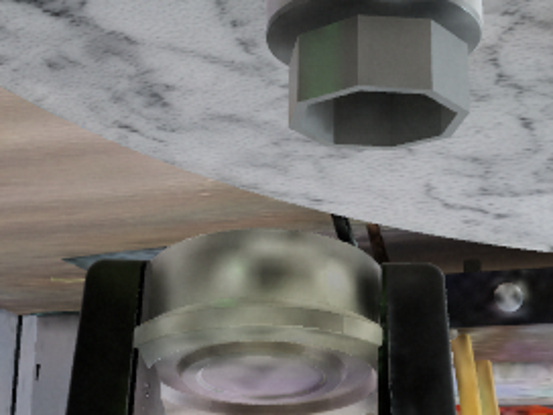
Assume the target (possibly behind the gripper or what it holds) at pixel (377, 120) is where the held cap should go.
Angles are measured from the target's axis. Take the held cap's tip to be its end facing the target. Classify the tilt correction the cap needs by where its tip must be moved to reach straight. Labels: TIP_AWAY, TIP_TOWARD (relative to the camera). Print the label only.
TIP_TOWARD
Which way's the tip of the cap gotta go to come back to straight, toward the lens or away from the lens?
Toward
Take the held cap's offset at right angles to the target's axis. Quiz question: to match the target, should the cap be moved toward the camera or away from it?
Away from it
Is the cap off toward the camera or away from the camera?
toward the camera
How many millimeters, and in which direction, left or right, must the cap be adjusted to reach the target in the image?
14.0 mm, right
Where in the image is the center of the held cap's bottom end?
(263, 279)
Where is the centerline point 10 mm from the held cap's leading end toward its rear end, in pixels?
(261, 358)
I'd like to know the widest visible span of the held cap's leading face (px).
239 px
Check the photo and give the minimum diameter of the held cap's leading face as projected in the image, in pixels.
96 px
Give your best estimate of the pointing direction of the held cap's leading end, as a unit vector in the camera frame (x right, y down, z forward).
[0.03, -0.90, 0.43]
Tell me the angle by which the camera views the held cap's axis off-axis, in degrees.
67 degrees
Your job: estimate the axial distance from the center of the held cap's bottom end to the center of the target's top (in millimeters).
23.0 mm
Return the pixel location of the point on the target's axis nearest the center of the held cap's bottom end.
(378, 293)
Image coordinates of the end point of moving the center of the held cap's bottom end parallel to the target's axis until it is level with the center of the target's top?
(266, 99)
